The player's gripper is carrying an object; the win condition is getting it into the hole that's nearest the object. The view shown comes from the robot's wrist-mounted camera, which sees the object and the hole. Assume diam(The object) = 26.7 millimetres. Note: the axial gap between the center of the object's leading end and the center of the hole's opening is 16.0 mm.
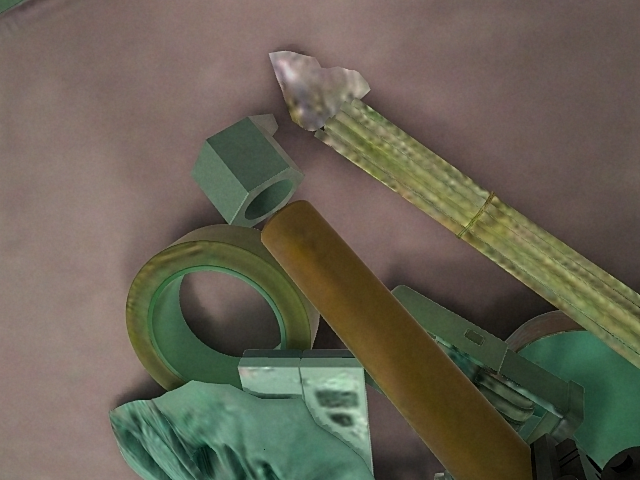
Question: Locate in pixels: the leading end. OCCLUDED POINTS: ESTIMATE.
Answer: [284, 220]
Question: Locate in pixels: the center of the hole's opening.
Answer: [269, 199]
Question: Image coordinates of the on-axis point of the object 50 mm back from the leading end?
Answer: [360, 309]
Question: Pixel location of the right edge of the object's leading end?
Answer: [308, 200]
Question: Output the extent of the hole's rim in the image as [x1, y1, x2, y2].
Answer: [244, 179, 292, 219]
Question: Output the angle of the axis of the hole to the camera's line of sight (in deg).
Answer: 70°
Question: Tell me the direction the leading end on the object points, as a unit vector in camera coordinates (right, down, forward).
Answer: [-0.62, -0.71, 0.32]
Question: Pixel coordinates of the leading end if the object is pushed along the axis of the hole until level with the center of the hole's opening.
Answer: [262, 193]
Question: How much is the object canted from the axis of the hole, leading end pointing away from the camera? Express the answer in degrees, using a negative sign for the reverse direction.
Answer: 7
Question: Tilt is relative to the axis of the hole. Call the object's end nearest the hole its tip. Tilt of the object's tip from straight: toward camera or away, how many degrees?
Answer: Away, 7°
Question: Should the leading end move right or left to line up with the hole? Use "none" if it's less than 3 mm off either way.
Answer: none
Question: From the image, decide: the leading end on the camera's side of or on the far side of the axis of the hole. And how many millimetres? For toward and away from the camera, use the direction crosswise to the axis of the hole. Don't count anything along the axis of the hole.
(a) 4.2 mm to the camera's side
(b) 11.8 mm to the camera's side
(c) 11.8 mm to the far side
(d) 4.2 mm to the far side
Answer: b
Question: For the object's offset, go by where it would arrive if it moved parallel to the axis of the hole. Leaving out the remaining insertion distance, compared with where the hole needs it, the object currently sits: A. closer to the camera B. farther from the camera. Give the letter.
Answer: A
